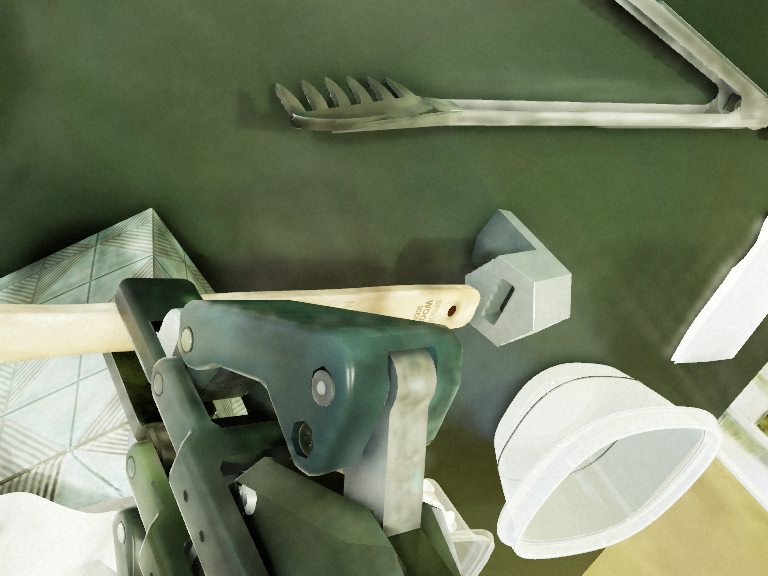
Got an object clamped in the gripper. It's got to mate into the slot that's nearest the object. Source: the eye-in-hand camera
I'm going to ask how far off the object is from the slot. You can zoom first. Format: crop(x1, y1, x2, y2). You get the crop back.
crop(340, 230, 540, 430)
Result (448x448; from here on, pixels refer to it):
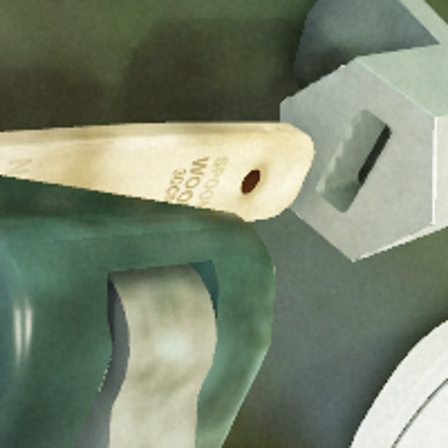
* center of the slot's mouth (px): [353, 161]
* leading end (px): [296, 169]
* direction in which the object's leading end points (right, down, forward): [0.69, -0.02, 0.72]
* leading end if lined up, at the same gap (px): [347, 162]
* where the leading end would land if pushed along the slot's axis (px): [302, 167]
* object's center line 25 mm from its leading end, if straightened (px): [229, 186]
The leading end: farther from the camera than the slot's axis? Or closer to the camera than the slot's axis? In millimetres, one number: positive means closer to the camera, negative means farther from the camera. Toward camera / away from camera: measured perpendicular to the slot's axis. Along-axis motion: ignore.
-13.4
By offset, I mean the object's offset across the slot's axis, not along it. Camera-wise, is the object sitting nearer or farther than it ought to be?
farther
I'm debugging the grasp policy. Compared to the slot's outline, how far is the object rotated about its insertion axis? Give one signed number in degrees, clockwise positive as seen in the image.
-8°
